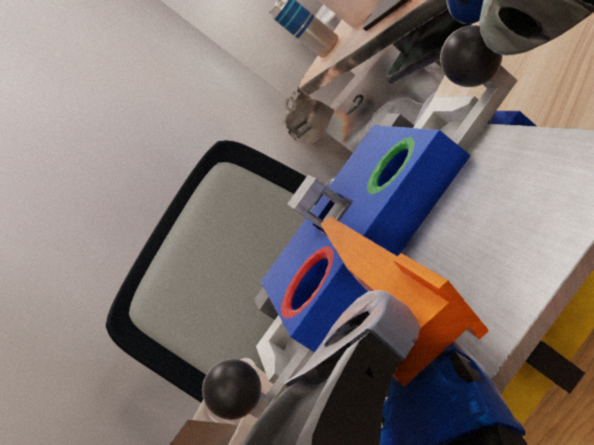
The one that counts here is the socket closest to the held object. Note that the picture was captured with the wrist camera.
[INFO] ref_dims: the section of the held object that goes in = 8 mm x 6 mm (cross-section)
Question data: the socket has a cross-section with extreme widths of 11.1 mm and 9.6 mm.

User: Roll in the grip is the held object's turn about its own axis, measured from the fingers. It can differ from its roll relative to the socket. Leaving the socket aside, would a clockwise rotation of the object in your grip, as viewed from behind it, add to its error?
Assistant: Yes

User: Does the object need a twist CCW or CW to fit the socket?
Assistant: It needs a 13° twist CCW.

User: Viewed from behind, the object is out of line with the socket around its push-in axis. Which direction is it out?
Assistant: Clockwise

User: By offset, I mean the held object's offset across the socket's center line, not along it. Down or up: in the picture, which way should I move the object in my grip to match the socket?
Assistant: up

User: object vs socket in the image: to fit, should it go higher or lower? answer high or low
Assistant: high

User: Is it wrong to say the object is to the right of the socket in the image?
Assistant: Yes

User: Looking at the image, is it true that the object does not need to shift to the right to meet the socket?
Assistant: No

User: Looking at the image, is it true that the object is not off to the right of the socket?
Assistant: Yes
